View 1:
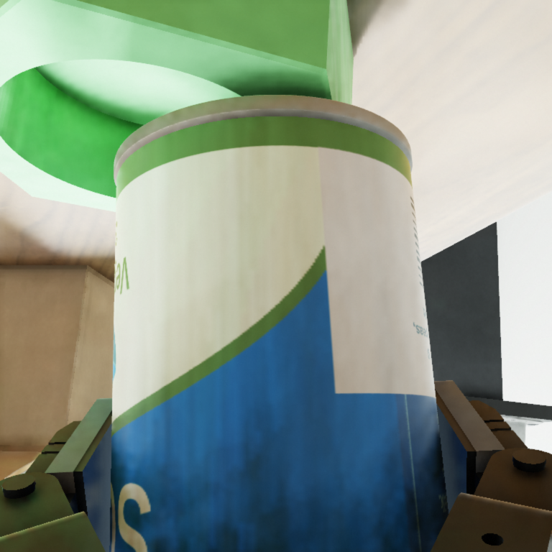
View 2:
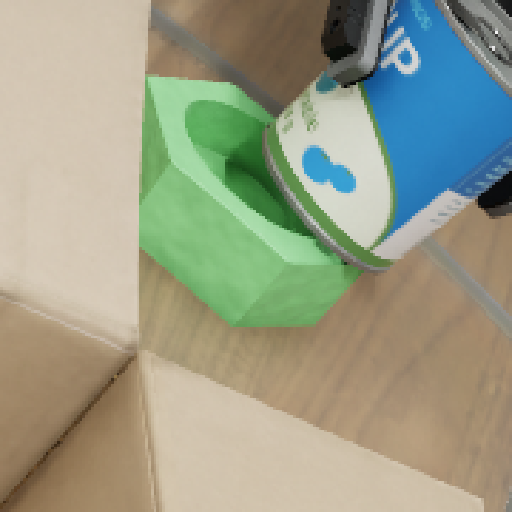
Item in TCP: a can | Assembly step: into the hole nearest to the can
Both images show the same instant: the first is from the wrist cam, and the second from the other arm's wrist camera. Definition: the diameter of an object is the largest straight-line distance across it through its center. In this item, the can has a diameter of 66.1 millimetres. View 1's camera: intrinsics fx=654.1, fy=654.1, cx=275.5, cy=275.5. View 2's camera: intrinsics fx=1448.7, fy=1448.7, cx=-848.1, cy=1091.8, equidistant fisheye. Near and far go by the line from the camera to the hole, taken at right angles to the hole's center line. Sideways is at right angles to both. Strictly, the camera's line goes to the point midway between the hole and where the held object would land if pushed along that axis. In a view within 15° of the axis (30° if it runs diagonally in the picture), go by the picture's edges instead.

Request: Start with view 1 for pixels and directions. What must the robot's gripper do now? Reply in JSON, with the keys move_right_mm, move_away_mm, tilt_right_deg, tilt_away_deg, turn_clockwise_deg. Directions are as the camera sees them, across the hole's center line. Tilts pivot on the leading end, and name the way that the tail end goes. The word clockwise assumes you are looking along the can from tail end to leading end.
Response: {"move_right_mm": -27.2, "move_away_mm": 5.0, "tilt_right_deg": -7, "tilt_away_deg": -1, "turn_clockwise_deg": 0}
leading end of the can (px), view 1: x=263, y=171
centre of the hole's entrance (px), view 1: x=146, y=148
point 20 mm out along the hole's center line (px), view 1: x=134, y=228
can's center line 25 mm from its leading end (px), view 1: x=268, y=277
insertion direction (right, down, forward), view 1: [0.07, -0.95, 0.29]
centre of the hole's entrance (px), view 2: x=261, y=166
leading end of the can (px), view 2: x=327, y=197
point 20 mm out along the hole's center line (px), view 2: x=287, y=131
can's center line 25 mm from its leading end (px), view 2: x=368, y=161
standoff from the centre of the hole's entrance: 4.5 mm
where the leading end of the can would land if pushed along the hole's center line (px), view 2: x=321, y=205
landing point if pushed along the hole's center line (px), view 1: x=265, y=153
